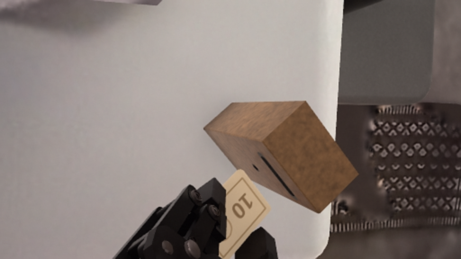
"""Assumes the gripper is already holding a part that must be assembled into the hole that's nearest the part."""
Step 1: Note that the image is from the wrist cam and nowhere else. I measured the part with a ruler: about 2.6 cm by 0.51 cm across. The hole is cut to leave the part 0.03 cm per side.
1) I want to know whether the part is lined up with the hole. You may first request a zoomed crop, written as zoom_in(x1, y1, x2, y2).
zoom_in(210, 120, 320, 230)
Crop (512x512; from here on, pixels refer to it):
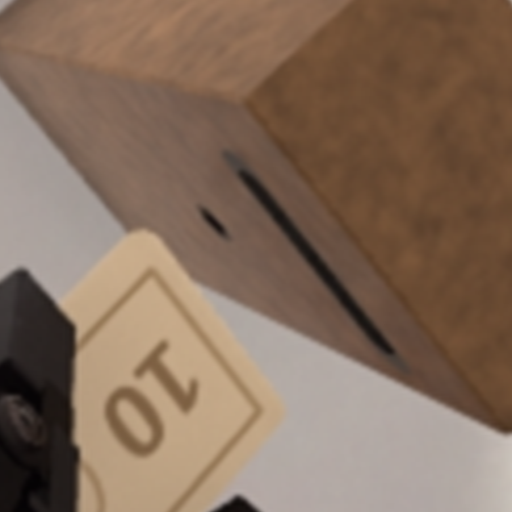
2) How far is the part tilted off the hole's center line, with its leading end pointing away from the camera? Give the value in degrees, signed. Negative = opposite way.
16
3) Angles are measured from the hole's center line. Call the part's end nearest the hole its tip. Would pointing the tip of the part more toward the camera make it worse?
No
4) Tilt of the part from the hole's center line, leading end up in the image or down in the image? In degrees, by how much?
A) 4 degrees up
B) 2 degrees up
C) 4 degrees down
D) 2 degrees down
A
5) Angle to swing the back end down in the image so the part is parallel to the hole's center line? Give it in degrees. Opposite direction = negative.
-4
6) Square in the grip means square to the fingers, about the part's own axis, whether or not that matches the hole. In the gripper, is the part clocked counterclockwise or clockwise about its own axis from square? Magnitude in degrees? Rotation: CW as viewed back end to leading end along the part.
Counterclockwise, 2 degrees
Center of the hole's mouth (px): (317, 263)
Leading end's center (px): (214, 318)
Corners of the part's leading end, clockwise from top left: (130, 225), (155, 222), (298, 410), (271, 408)
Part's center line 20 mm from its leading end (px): (90, 454)
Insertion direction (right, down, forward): [0.73, -0.65, 0.20]
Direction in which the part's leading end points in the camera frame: [0.64, -0.60, 0.47]
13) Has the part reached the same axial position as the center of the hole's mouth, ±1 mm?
No
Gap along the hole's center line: 12 mm
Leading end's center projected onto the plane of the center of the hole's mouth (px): (296, 241)
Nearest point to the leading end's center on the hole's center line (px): (235, 341)
